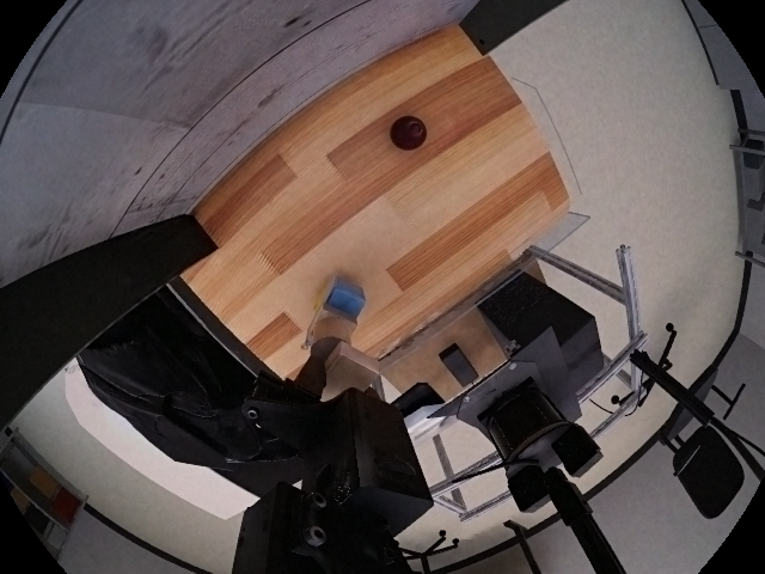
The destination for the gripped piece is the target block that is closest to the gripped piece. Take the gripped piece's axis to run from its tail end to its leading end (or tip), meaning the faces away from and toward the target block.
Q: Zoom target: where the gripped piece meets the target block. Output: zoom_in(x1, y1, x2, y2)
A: zoom_in(270, 300, 390, 420)
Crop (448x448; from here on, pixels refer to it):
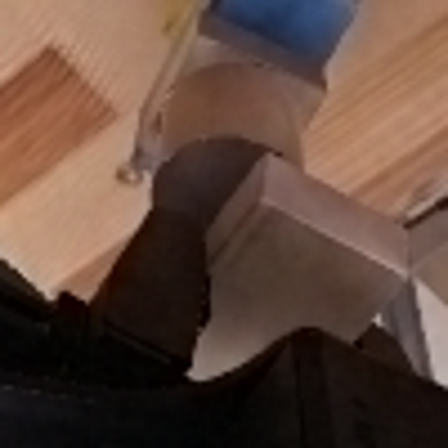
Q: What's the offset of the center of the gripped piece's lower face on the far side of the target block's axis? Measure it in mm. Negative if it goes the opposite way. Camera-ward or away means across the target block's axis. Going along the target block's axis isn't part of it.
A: 13
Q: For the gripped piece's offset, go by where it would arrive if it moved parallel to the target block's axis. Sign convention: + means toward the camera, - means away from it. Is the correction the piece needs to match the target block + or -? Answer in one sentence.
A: The correction is +.
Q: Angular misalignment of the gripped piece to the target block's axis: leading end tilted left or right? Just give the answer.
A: Right
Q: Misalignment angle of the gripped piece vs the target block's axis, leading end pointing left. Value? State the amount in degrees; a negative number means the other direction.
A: -4.3
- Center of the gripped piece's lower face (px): (247, 301)
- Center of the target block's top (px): (227, 203)
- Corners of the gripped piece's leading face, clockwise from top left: (266, 146), (409, 224), (233, 427), (104, 364)
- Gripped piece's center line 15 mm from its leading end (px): (241, 356)
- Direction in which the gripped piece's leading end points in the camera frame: [-0.05, -0.36, 0.93]
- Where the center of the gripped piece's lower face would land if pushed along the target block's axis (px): (248, 261)
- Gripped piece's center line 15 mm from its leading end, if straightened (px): (247, 355)
